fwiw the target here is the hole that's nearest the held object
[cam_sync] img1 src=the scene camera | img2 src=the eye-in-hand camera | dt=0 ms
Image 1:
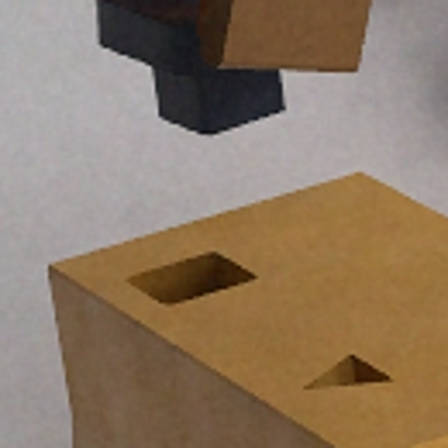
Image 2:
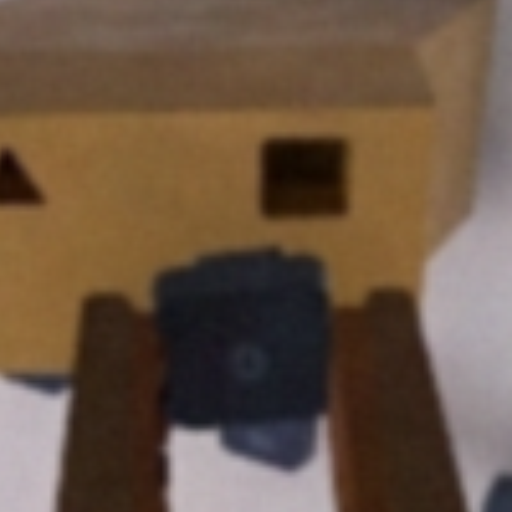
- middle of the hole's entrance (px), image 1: x=190, y=278
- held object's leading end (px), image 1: x=222, y=113
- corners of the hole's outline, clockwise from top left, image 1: x=121, y=278, x=214, y=250, x=260, y=278, x=166, y=307
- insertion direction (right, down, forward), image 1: [0.11, 0.90, 0.42]
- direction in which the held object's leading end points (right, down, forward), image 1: [0.10, 0.90, 0.42]
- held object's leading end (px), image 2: x=242, y=288
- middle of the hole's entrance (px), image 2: x=305, y=178
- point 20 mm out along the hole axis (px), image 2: x=324, y=282
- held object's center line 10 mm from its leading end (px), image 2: x=247, y=349
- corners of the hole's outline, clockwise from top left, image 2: x=260, y=139, x=352, y=137, x=348, y=216, x=259, y=218
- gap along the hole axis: 17.3 mm
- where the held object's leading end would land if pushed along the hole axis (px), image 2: x=233, y=198
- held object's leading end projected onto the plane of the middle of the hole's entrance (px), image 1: x=249, y=294
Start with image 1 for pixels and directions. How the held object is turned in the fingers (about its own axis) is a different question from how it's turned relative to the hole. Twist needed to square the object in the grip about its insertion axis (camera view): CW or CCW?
CW
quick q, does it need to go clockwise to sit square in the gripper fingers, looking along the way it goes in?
yes
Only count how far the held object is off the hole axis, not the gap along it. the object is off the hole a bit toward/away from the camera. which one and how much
toward, 6.1 mm
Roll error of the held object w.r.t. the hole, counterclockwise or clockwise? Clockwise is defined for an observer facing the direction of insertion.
counterclockwise
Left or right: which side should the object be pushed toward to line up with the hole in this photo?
left
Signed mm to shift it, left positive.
5.0 mm
